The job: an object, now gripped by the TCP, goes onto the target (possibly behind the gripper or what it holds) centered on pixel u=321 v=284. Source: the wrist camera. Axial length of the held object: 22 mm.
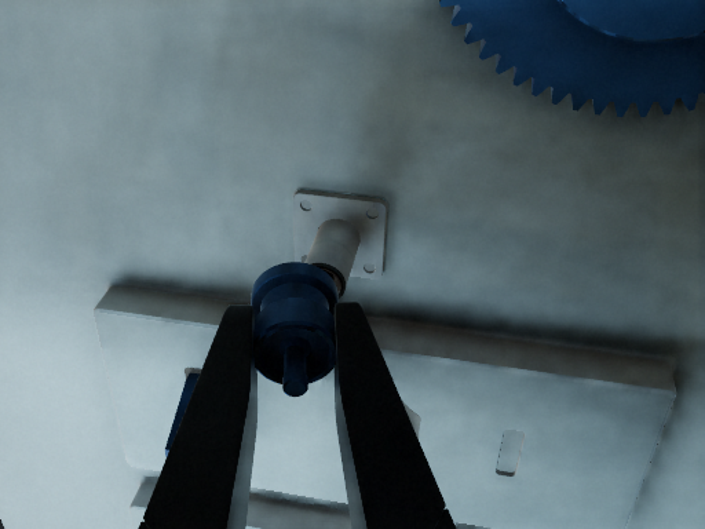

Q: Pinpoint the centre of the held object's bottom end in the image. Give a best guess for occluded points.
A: (294, 295)
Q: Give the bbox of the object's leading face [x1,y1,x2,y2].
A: [251, 260, 338, 328]
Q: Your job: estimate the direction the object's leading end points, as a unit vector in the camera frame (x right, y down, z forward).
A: [-0.07, -0.58, 0.81]
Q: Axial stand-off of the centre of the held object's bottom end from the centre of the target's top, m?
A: 0.004 m
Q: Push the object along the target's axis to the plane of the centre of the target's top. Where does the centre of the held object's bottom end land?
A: (299, 282)
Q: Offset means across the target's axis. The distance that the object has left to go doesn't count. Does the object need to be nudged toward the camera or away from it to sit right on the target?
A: Toward it
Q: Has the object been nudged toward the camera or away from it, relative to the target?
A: Away from it
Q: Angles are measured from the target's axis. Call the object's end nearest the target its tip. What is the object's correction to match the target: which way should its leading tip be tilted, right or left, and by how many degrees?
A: Right, 14 degrees
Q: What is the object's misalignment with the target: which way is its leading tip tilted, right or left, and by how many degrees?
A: Left, 14 degrees
